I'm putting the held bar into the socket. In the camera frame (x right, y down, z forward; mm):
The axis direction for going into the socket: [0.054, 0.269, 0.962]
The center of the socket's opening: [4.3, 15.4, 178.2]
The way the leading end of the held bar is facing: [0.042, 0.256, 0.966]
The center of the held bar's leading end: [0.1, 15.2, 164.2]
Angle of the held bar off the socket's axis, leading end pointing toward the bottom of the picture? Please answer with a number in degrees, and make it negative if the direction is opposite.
-1
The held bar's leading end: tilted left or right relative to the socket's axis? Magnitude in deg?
Left, 1°
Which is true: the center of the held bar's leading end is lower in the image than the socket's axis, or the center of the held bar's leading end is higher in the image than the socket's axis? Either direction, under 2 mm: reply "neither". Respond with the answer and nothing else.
Lower
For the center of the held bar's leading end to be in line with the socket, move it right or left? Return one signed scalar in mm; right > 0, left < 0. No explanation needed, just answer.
3.4
